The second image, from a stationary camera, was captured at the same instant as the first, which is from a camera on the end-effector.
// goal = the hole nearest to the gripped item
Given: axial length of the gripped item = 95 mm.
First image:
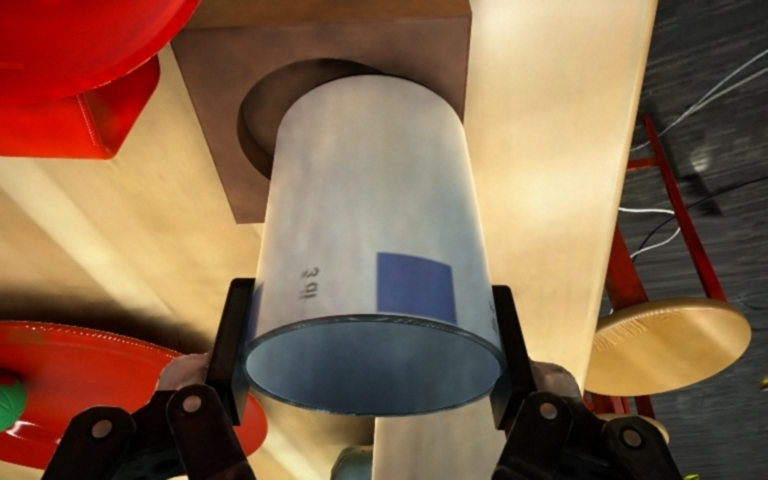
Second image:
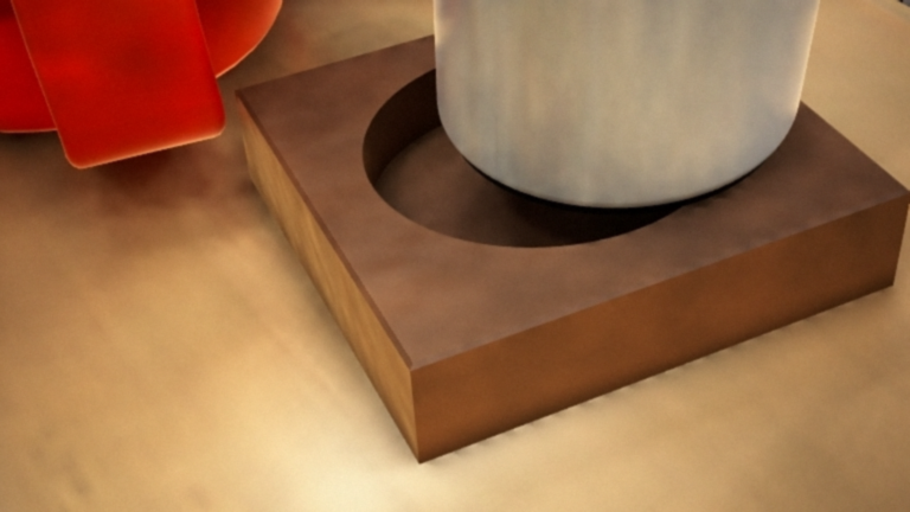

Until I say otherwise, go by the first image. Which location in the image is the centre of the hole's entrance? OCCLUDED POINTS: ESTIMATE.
(331,137)
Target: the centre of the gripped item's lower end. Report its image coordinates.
(371,141)
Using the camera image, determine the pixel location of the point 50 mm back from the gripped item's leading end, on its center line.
(371,248)
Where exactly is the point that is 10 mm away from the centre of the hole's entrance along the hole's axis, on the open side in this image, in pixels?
(330,154)
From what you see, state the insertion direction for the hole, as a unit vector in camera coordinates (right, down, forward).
[-0.02, -0.76, 0.65]
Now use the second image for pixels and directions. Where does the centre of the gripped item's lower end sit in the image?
(615,105)
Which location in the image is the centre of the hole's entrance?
(544,135)
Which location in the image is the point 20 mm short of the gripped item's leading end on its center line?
(621,19)
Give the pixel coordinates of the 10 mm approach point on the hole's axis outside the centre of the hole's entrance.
(543,92)
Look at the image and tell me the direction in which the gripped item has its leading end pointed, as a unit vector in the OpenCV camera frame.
[0.03, 0.72, 0.69]
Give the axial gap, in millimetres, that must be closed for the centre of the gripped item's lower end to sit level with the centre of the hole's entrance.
2.7 mm
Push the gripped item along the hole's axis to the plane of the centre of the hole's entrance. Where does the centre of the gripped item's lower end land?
(615,116)
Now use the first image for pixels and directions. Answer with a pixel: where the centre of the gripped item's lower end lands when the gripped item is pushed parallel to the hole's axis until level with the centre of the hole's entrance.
(371,137)
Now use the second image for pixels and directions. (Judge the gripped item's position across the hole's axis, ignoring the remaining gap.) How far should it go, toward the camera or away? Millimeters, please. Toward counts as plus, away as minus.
+6.4 mm
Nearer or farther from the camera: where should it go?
nearer
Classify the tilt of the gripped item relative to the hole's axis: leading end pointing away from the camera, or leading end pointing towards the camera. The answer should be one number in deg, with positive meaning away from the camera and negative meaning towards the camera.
4
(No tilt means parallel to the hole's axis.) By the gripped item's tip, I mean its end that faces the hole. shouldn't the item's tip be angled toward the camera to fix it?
yes
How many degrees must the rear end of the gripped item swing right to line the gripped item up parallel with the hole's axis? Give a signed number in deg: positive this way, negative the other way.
-1
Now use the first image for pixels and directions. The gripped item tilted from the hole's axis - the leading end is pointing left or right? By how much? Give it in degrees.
0 degrees
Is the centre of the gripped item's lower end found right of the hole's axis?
Yes
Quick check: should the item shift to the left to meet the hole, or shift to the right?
It should shift to the left.
